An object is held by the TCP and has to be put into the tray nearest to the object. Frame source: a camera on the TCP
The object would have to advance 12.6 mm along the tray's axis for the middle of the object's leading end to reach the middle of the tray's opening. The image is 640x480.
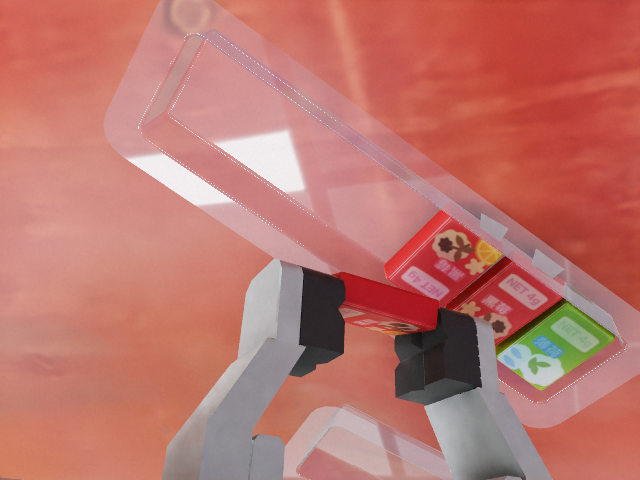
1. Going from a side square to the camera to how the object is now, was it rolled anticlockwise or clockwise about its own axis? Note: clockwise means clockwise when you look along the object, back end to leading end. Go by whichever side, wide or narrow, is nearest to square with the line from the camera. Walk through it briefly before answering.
Across its leading end, its midline runs from (322, 275) to (419, 304)
Square to the camera, that would run from (315, 282) to (430, 298)
So it's rolled about 30° clockwise
So: Clockwise
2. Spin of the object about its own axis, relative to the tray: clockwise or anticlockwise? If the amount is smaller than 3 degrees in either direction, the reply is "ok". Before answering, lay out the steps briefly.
Across its leading end, its midline runs from (322, 275) to (419, 304)
Matched to the tray, that would run from (321, 275) to (420, 303)
So it's rolled about 1° clockwise
So: ok
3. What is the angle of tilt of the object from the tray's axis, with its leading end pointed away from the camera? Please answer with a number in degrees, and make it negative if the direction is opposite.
-37
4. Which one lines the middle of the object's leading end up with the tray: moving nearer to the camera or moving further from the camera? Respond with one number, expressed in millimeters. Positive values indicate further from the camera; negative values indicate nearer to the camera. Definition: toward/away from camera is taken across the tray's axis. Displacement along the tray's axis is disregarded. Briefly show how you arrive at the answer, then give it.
Leading end at (372, 290), tray at (386, 241)
Gap along the axis ≈ 12.6 mm
Pushed straight in, it lands at (380, 258)
Its miss has a component of 17.9 px further from the camera
Scale that way ≈ 3.51 px/mm
Offset = 17.9 / 3.51 = 5.1 mm
So: -5.1
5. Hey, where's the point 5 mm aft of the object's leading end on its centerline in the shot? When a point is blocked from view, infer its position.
(369, 312)
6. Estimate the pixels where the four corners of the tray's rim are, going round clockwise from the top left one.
(190, 31), (629, 346), (540, 405), (137, 133)
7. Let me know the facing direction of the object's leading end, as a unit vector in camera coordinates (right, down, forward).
[0.16, -0.94, 0.31]
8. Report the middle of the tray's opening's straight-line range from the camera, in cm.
14.7 cm
